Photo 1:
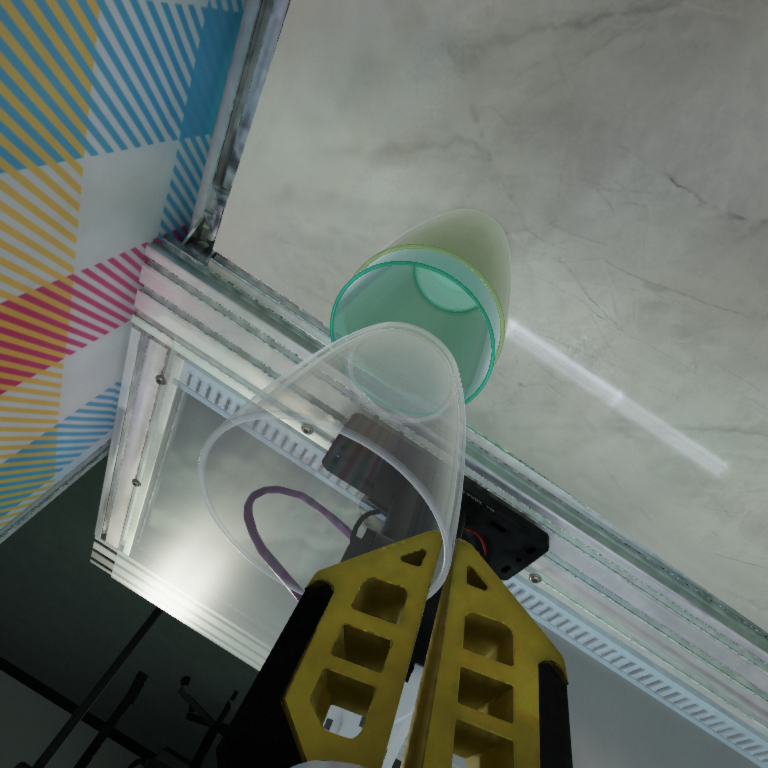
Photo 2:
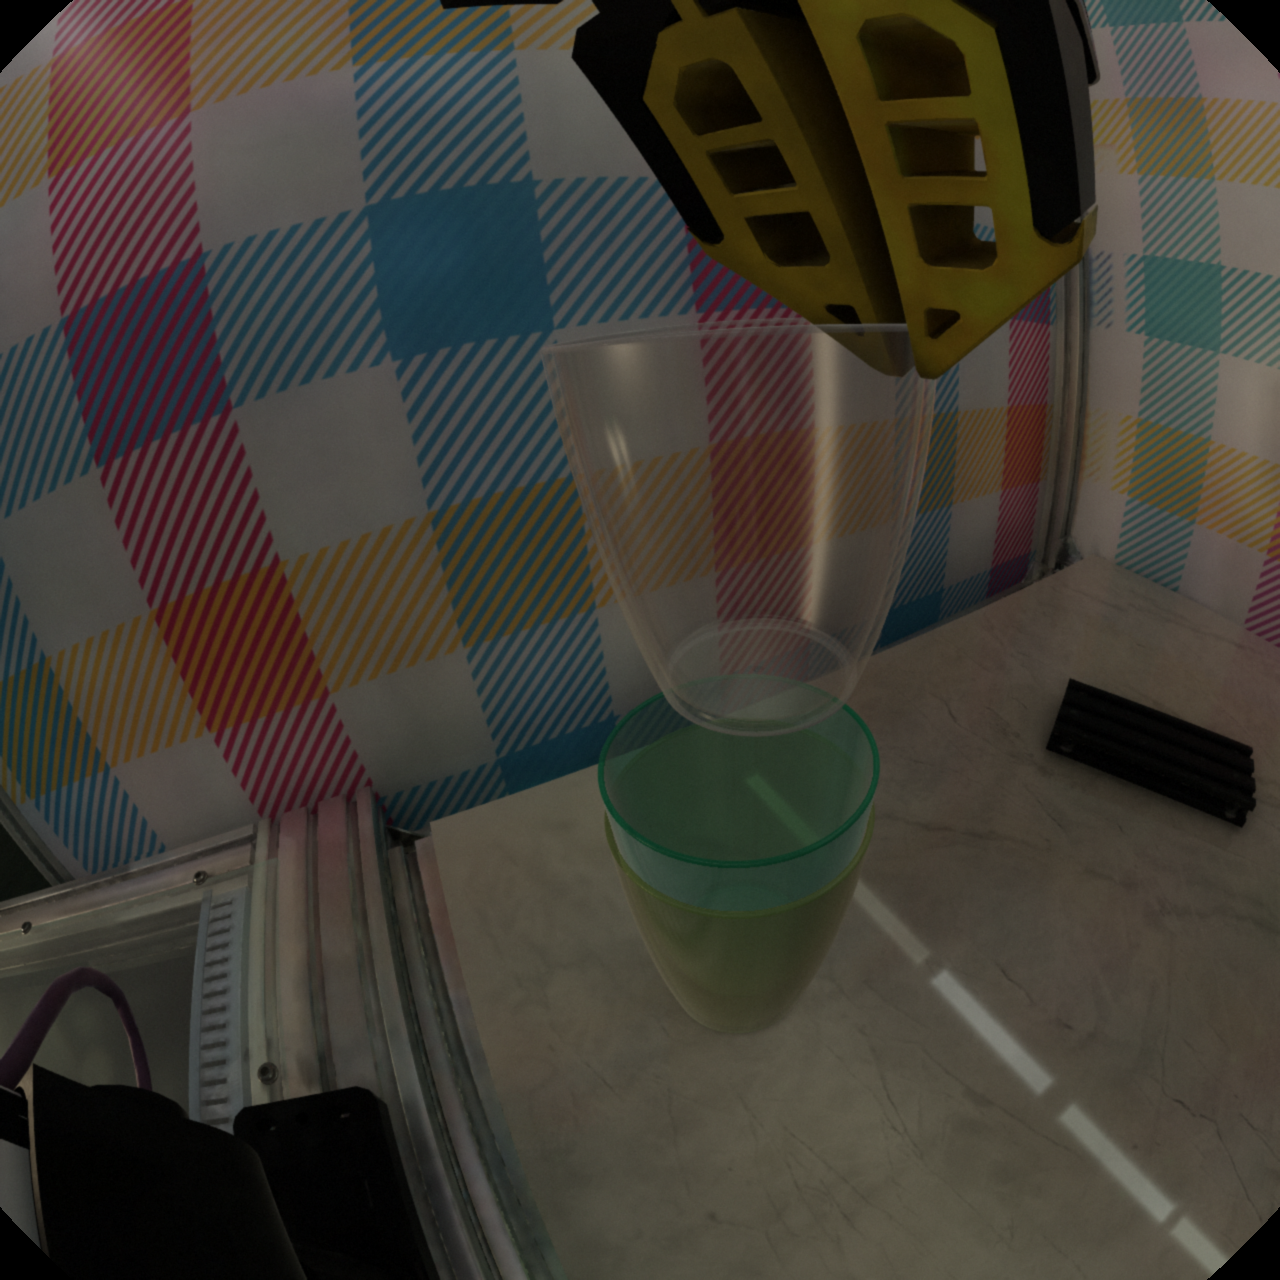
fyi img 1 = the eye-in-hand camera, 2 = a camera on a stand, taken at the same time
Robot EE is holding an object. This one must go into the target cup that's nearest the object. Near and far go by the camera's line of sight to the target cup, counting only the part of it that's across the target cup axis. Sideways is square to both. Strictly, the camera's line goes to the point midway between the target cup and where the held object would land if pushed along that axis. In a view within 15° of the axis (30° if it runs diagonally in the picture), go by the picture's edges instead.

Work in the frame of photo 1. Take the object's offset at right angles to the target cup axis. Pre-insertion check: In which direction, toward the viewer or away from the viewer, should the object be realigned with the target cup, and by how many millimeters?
Away from the viewer, 3.7 mm

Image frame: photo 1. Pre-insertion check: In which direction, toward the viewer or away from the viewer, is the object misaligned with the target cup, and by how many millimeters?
Toward the viewer, 3.7 mm

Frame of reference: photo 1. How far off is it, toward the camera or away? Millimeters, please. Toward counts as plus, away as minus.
+3.7 mm

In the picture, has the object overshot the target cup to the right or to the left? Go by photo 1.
It has overshot to the right.

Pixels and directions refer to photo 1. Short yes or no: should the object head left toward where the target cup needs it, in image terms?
Yes

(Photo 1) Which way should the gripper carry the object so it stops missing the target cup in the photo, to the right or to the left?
It should carry it to the left.
